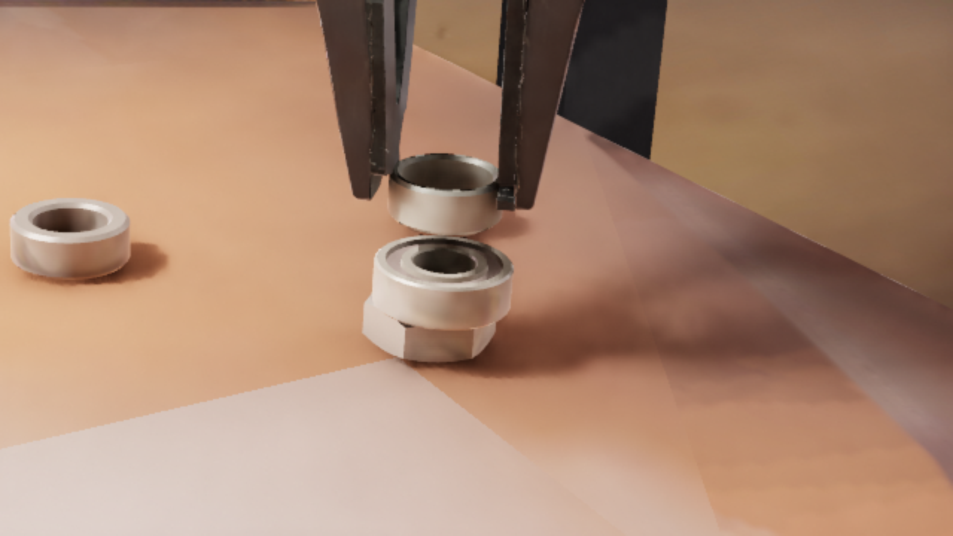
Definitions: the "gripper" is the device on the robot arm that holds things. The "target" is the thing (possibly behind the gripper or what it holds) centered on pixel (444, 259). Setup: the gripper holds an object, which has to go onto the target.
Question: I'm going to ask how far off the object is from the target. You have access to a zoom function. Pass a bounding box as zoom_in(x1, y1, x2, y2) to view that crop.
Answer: zoom_in(350, 80, 630, 360)
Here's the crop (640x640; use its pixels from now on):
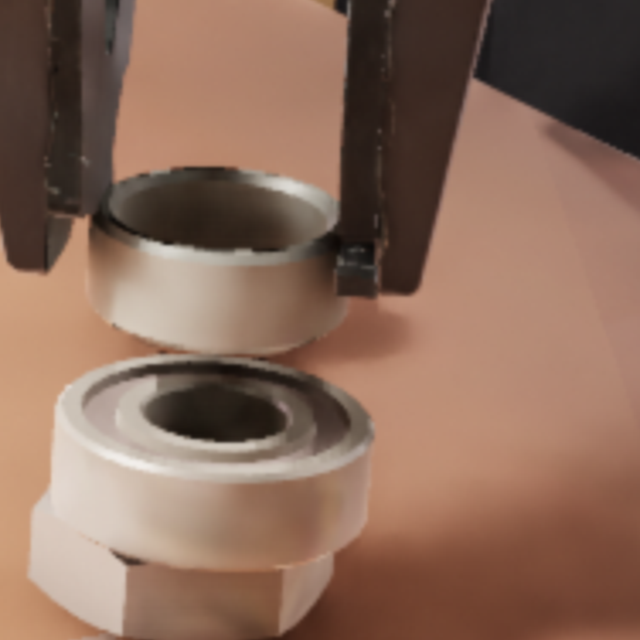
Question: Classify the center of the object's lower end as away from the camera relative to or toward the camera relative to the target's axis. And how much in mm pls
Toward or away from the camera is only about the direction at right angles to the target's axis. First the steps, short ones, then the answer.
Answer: Leading end at [216, 307], target at [215, 409]
Gap along the axis ≈ 6.8 mm
Pushed straight on, it lands at [211, 401]
Its miss has a component of 8.0 px away from the camera
Scale that way ≈ 5.57 px/mm
Offset = 8.0 / 5.57 = 1.4 mm
Final answer: away, 1.4 mm
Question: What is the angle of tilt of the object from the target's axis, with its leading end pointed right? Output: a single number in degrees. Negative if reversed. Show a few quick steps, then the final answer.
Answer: Leading end at [216, 307]
10 mm back along its center line: [225, 166]
If it were straight, that would be at [225, 165]
The difference has a component of 0.2 px right
At about 15.18 px/mm, that's 0.2 / 15.18 = 0.0 mm
Its back end leans asin(0.0 / 10) = 0° that way
Final answer: 0
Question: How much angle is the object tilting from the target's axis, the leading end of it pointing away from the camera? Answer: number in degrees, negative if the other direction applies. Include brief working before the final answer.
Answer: If it were straight, the object would be seen about 69° from end-on
It's seen about 68° from end-on
Its back end leans 69 - 68 = 1° toward the camera, so its leading end points away from the camera
Final answer: 1
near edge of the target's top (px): [212, 473]
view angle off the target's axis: 68 degrees
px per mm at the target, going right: 14.9
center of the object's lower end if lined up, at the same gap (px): [221, 314]
